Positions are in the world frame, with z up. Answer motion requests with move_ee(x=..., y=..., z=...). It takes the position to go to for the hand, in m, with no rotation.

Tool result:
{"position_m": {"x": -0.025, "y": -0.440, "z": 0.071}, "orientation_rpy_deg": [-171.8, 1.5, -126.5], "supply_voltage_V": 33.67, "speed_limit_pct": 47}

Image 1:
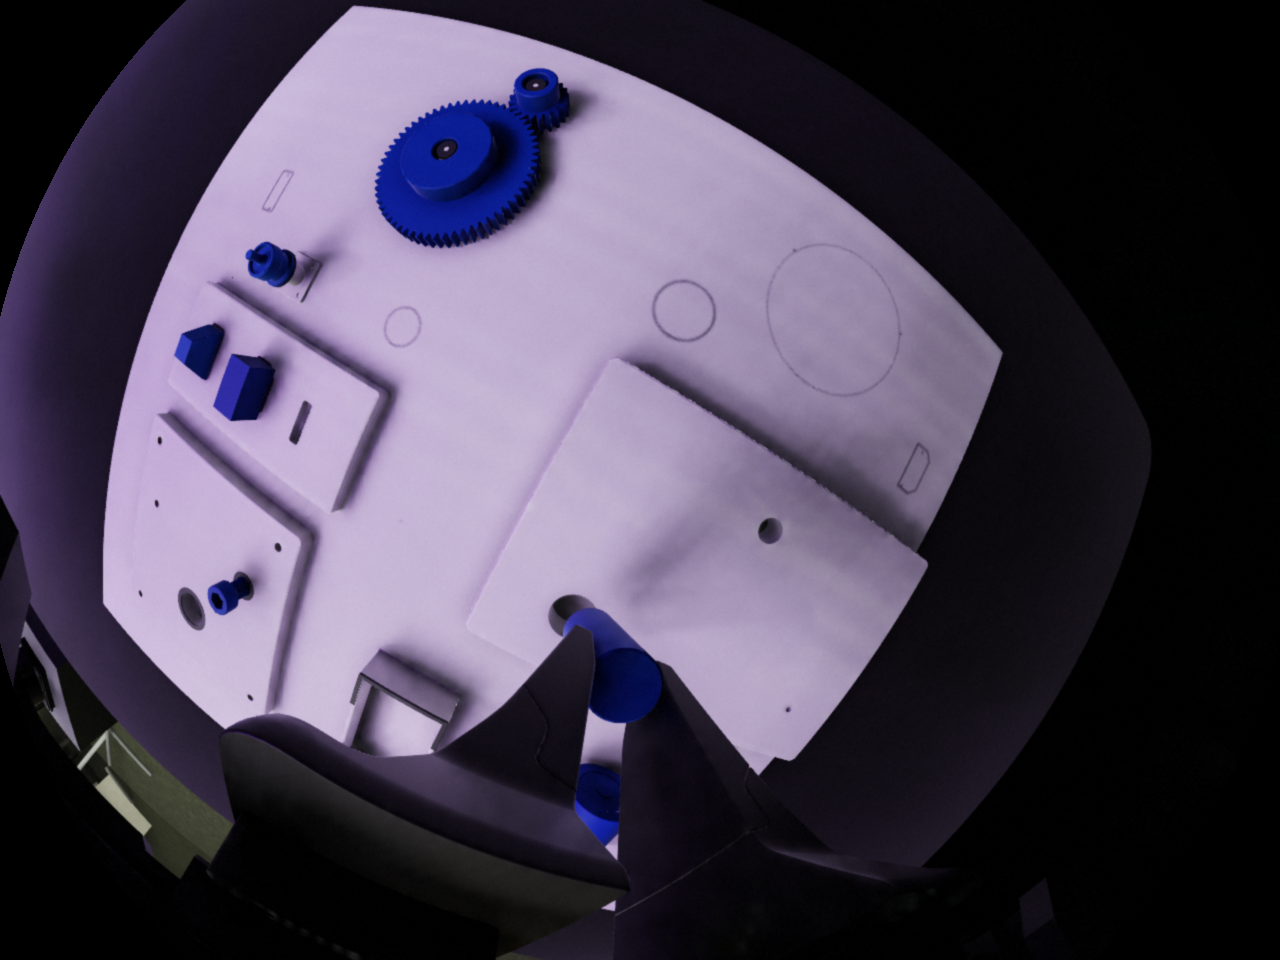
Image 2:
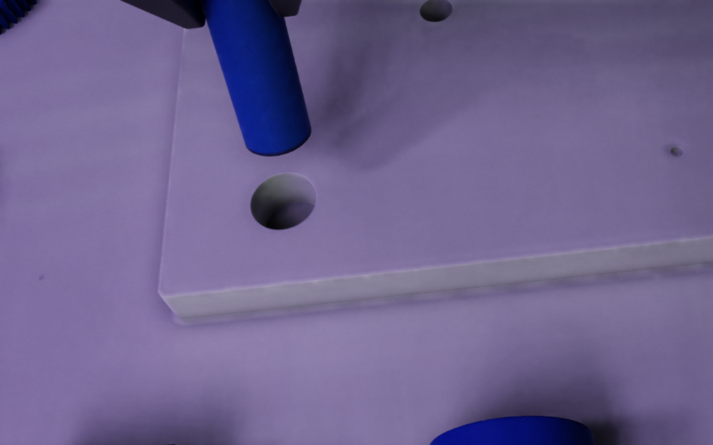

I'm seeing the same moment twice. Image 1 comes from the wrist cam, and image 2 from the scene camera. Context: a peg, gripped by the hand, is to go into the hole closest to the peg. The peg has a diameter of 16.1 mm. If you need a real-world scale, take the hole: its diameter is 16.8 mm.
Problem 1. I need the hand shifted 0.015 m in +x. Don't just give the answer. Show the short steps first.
Now at {"x": -0.025, "y": -0.440, "z": 0.071}
Move by {"x": 0.015, "y": 0.000, "z": 0.000}
x: -0.025 + 0.015 = -0.010
y: -0.440 + 0.000 = -0.440
z: 0.071 + 0.000 = 0.071
Answer: move_ee(x=-0.010, y=-0.440, z=0.071)

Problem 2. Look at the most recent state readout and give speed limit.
47%
